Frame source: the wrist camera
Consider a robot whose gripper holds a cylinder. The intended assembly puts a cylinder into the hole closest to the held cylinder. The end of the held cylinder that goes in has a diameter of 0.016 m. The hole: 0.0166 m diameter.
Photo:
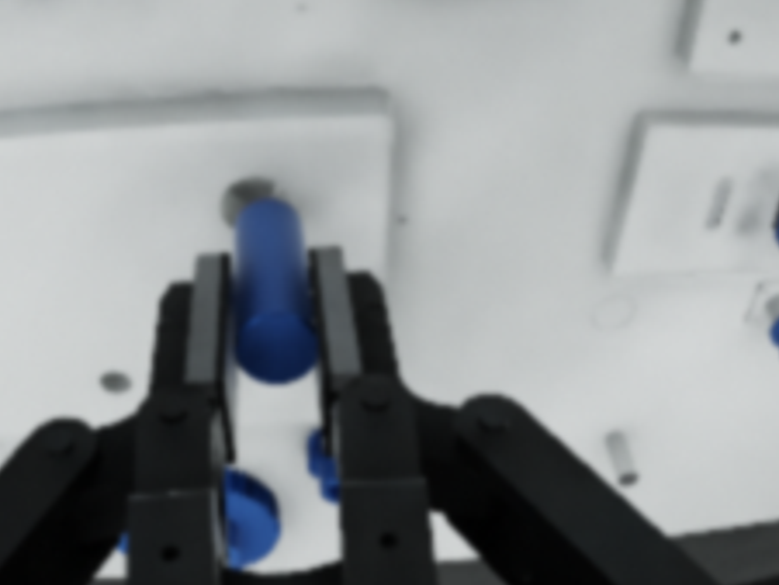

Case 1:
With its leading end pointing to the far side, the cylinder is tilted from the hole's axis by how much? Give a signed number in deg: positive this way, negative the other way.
12
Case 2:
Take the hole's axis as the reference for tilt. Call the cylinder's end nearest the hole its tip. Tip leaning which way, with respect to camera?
Away from the camera.
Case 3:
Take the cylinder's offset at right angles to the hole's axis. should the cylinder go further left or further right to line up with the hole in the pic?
further left
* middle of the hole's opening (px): (255, 207)
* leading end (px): (268, 228)
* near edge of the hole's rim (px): (254, 178)
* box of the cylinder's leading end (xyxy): [233, 197, 302, 259]
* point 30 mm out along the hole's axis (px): (256, 293)
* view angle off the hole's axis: 37°
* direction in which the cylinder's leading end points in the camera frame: [-0.09, -0.52, 0.85]
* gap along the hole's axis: 8 mm
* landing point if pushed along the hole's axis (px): (267, 208)
